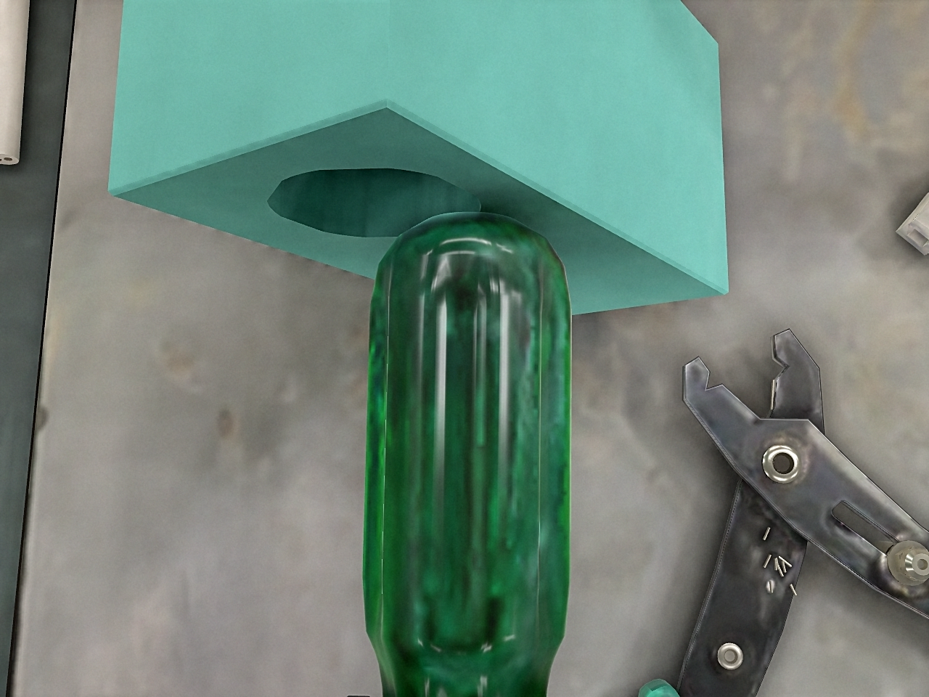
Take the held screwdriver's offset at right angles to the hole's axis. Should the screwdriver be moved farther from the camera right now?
No
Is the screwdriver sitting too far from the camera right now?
Yes
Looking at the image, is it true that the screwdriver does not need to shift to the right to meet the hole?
Yes
